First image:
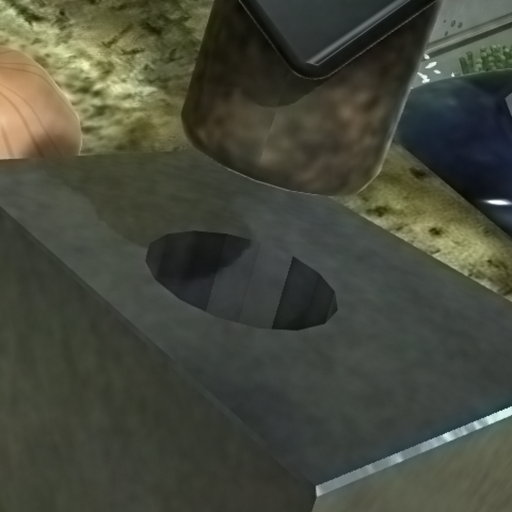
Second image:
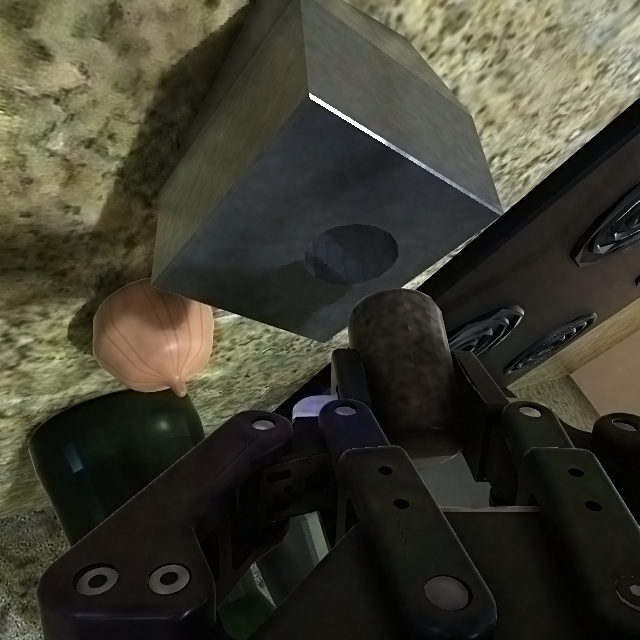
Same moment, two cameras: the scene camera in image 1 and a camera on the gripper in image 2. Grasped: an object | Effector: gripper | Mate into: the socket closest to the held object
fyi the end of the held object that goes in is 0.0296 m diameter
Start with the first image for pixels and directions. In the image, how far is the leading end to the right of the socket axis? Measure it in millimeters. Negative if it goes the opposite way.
-0.2
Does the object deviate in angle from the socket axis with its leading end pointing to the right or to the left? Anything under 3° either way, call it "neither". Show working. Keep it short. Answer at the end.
Leading end at (271, 163)
10 mm back along its center line: (292, 99)
If it were straight, that would be at (289, 98)
The difference has a component of 2.8 px to the right
At about 7.1 px/mm, that's 2.8 / 7.1 = 0.4 mm
Its rear end leans asin(0.4 / 10) = 2° that way, so its leading end points to the left
Answer: neither
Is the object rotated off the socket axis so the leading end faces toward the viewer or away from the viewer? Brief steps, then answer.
If it were straight, the object would be seen about 73° from end-on
It's seen about 74° from end-on
Its rear end leans 74 - 73 = 1° away from the viewer, so its leading end points toward the viewer
Answer: Toward
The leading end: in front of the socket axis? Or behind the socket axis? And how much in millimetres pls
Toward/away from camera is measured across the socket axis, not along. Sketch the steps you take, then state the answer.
The first image: leading end at (271, 163), socket at (241, 276)
The second image: leading end at (392, 311), socket at (350, 256)
Let g be the gap along the axis, d the offset away from the first image's camera, and s the offset to the right in the first image
s ≈ -0.2 mm
In the first image it looks 16.8 mm out along the axis: 0.91 g + 0.42 d = 16.8
In the second image it looks 11.0 mm across the axis (right is positive): -1.0 d + 0.08 s = 11.0
Solving: g = 23.5 mm, d = -11.0 mm
Answer: In front, 11.0 mm
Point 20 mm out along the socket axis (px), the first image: (273, 164)
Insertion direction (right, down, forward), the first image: [-0.22, 0.93, 0.29]
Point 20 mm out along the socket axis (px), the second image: (357, 304)
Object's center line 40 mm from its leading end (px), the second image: (408, 427)
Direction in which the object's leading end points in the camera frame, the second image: [-0.04, -0.82, 0.57]
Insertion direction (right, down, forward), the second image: [-0.07, -0.84, 0.54]
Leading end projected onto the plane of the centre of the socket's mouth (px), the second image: (383, 254)
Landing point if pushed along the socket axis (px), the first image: (231, 304)
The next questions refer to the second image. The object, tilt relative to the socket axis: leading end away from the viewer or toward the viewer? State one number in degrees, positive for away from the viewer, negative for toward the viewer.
2
